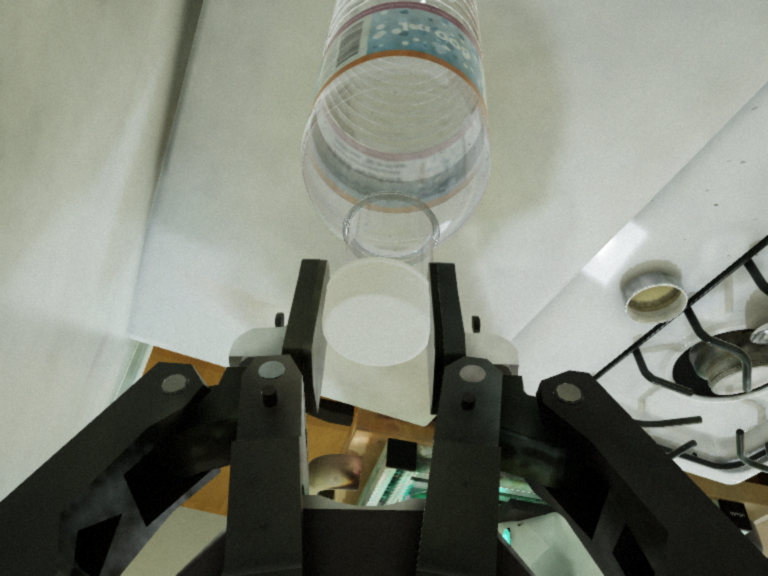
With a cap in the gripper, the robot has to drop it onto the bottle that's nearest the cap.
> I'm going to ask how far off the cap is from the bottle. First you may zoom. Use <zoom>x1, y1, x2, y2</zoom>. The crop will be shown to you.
<zoom>280, 100, 530, 350</zoom>
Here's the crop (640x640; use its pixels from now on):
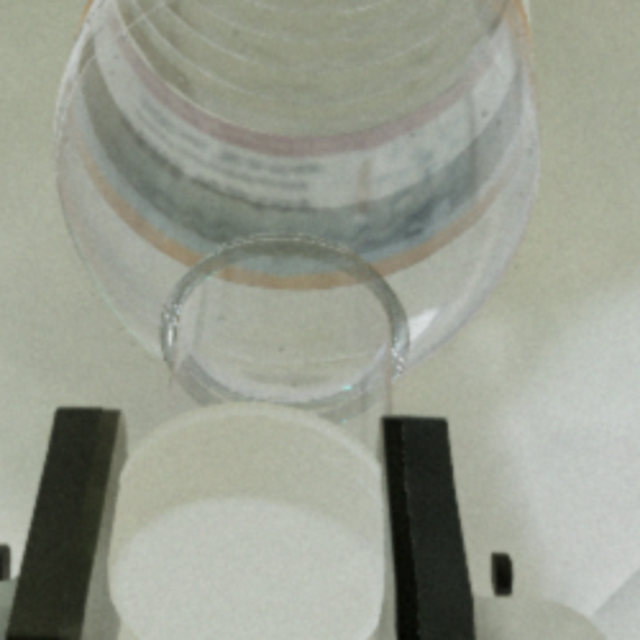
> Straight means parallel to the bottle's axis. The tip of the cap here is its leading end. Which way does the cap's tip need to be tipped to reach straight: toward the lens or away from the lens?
Toward the lens, by 3.6°.
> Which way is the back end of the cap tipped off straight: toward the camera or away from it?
The back end is tipped toward the camera.
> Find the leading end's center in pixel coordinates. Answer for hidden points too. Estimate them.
(254, 507)
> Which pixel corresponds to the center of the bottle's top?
(283, 347)
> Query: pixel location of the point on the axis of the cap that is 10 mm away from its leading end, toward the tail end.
(247, 577)
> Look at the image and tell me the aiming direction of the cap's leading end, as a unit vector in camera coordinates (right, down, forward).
[0.06, -0.67, 0.74]
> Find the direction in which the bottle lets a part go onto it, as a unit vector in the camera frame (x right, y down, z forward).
[0.05, -0.72, 0.69]
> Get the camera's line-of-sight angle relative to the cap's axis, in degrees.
43.6 degrees
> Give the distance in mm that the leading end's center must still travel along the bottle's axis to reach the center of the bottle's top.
25.3 mm
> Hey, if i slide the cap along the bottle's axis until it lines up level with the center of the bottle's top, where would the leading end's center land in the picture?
(268, 345)
